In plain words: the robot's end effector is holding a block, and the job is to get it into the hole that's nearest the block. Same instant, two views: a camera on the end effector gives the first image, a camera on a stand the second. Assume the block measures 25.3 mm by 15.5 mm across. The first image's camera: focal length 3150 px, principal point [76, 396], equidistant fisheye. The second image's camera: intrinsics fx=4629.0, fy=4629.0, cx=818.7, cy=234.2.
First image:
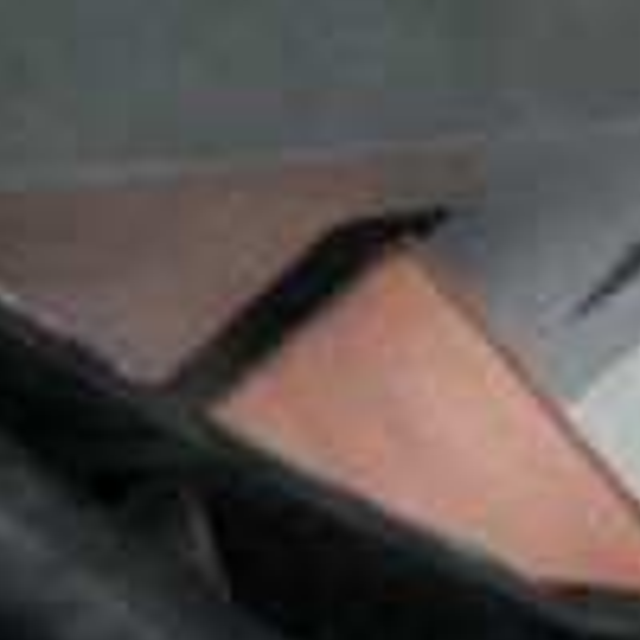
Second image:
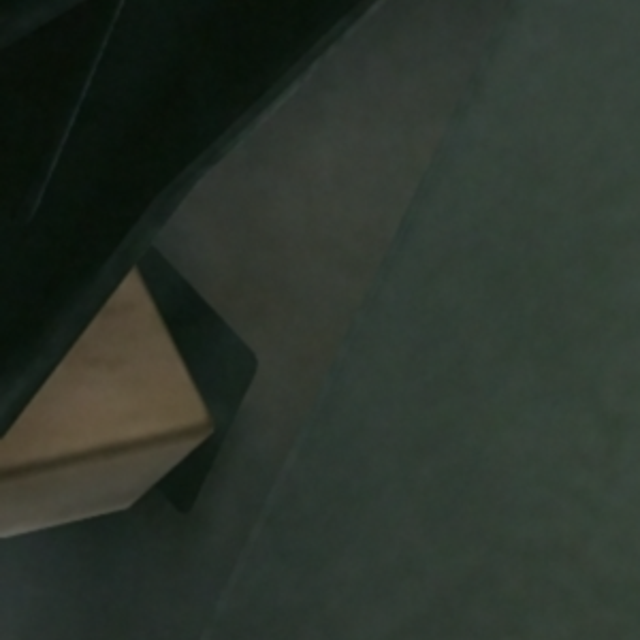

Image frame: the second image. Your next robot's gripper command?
Swing the block's back end 5 degrees toward the top of the picture, pivoting on its leading end. Roll it 23 degrees anticlockwise, as seen from its back end. Then push it straight in.
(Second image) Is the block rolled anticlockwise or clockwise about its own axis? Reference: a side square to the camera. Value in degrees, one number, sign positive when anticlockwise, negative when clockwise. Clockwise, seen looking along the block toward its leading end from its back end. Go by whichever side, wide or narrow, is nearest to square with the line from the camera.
22
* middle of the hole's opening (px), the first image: [260, 341]
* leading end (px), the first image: [278, 368]
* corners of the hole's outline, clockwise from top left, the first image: [56, 479], [337, 222], [460, 205], [193, 445]
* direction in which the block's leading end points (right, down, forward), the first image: [-0.62, -0.75, 0.22]
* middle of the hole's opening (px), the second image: [136, 346]
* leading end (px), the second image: [115, 348]
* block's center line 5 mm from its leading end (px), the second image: [73, 356]
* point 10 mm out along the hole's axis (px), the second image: [49, 353]
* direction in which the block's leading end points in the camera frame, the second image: [0.64, -0.14, 0.76]
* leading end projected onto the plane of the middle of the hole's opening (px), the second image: [134, 346]
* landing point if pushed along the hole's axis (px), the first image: [260, 343]
